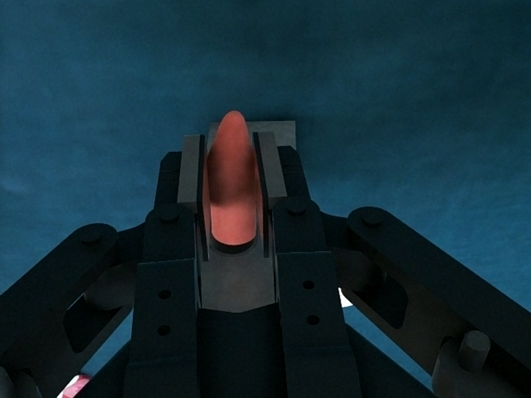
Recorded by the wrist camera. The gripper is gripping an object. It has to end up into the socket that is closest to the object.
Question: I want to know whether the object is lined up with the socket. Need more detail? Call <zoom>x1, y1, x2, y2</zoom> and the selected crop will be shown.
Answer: <zoom>90, 50, 400, 360</zoom>
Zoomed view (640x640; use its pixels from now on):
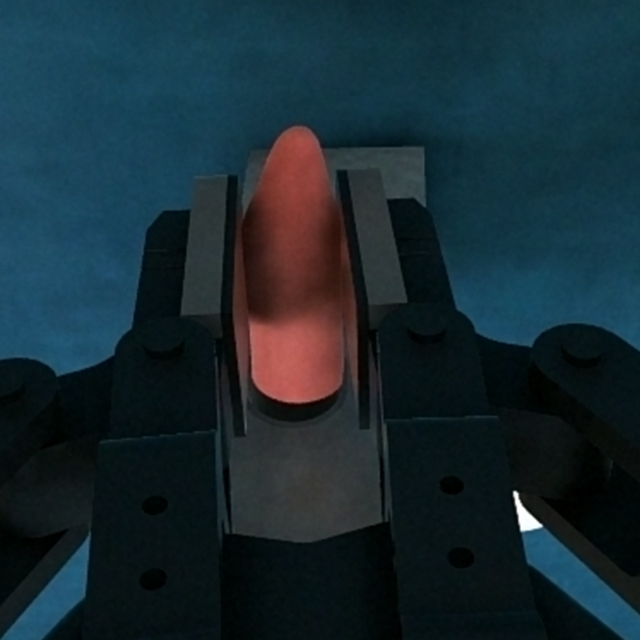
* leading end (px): [299, 371]
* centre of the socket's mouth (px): [293, 380]
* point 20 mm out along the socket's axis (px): [281, 314]
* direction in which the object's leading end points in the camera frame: [-0.01, 0.79, 0.61]
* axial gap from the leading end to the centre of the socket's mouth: 19.1 mm
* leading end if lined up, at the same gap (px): [282, 317]
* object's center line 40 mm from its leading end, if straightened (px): [270, 204]
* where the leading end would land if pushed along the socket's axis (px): [309, 433]
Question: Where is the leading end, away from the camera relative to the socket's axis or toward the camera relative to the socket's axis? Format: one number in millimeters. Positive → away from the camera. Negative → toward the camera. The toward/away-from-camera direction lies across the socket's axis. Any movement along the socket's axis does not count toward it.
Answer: -12.3
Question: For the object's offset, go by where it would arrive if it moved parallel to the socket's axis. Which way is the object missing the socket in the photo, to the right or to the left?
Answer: It's missing it to the right.
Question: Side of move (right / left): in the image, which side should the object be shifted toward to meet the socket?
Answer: Left
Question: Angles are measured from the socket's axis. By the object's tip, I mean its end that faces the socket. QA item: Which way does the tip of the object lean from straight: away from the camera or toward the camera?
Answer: The tip leans 12° toward the camera.
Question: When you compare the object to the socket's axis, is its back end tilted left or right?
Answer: right
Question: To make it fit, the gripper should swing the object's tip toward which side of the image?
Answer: Right
